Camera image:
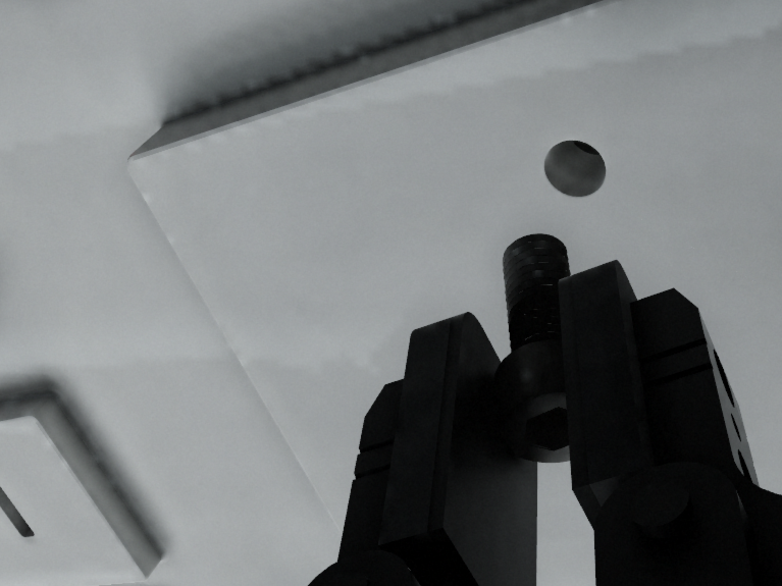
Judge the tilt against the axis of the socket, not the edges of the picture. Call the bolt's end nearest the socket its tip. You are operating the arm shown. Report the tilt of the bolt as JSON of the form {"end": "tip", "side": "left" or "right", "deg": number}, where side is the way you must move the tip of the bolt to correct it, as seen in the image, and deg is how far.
{"end": "tip", "side": "right", "deg": 23}
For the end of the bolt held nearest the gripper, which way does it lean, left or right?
right
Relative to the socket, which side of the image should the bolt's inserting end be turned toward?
Right
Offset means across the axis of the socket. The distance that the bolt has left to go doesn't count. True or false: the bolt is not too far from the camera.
True
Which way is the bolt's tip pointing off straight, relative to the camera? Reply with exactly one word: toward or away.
toward
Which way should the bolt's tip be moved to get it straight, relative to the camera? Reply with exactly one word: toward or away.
away
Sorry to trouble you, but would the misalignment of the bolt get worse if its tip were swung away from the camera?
No
